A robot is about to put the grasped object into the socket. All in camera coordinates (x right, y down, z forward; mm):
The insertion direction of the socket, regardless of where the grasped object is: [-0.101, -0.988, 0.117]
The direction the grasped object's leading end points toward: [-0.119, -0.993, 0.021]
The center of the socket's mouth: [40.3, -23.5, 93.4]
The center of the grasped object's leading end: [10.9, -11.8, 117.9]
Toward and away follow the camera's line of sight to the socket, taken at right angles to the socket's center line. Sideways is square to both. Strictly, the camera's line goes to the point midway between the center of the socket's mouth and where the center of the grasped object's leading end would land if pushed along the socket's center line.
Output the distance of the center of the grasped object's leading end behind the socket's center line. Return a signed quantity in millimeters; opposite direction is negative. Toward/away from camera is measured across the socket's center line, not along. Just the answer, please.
+16.7
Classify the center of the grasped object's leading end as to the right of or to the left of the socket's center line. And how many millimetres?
Left, 35.9 mm
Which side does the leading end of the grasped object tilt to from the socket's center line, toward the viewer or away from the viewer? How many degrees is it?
Toward, 5.6°
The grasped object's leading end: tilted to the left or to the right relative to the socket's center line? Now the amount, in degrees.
Right, 0.4°
